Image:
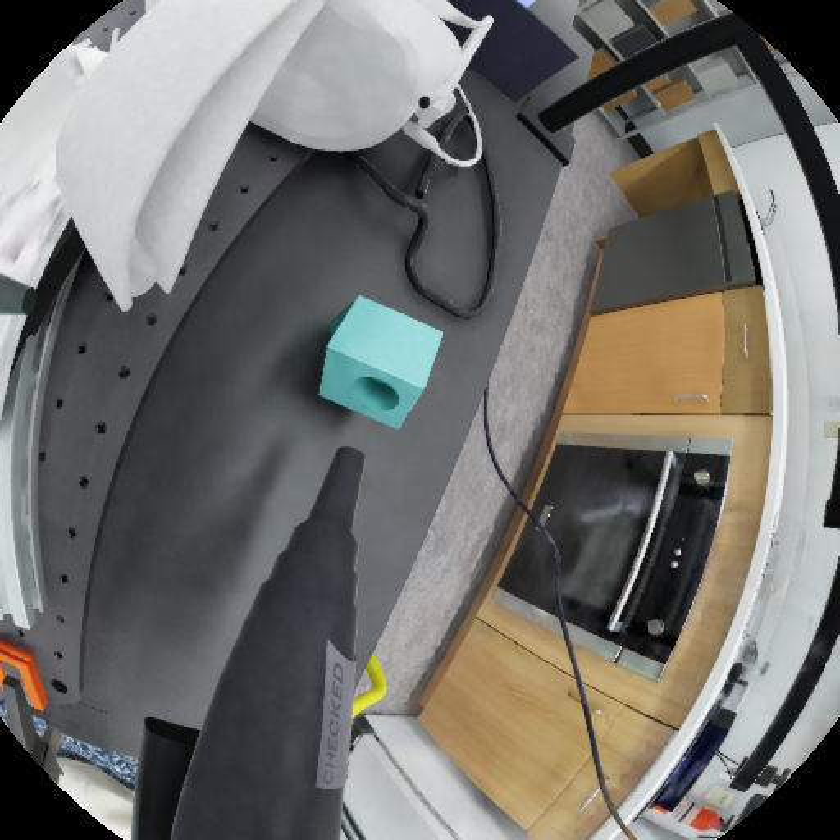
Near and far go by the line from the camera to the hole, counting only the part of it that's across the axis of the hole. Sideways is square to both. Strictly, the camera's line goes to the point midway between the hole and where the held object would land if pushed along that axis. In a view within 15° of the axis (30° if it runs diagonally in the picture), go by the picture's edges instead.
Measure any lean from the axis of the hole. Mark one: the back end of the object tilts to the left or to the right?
right

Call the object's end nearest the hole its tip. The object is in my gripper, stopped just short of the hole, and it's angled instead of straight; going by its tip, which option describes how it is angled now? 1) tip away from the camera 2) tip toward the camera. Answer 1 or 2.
1

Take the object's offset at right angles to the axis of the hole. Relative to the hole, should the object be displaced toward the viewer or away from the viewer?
Toward the viewer

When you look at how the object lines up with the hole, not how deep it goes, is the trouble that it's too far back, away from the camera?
Yes
